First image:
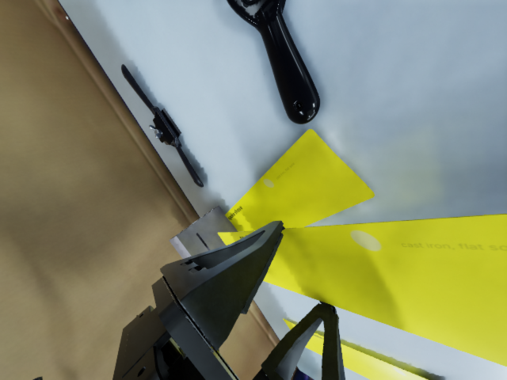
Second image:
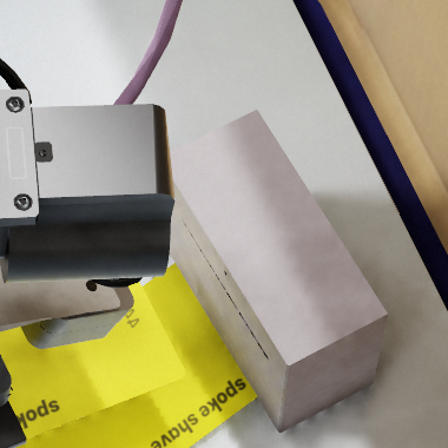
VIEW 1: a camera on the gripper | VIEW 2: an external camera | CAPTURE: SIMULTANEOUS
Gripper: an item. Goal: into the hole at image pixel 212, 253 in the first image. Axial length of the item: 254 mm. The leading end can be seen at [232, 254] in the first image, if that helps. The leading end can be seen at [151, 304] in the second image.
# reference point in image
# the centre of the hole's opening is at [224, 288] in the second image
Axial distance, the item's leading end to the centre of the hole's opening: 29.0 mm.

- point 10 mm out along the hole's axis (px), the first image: [215, 253]
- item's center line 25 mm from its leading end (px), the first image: [240, 255]
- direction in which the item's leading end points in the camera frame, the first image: [-0.55, 0.24, 0.80]
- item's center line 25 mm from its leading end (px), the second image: [99, 324]
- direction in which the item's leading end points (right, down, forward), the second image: [0.88, -0.33, 0.34]
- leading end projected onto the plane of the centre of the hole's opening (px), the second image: [209, 275]
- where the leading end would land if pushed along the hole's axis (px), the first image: [222, 255]
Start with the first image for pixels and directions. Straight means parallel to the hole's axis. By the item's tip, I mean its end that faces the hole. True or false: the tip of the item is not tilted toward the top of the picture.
False
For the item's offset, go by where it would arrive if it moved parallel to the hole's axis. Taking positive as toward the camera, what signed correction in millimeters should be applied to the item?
+17 mm
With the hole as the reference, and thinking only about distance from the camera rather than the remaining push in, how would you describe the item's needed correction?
Closer to the camera
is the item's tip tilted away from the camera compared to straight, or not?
yes
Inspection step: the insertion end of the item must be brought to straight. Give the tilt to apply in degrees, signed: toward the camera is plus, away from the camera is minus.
4°
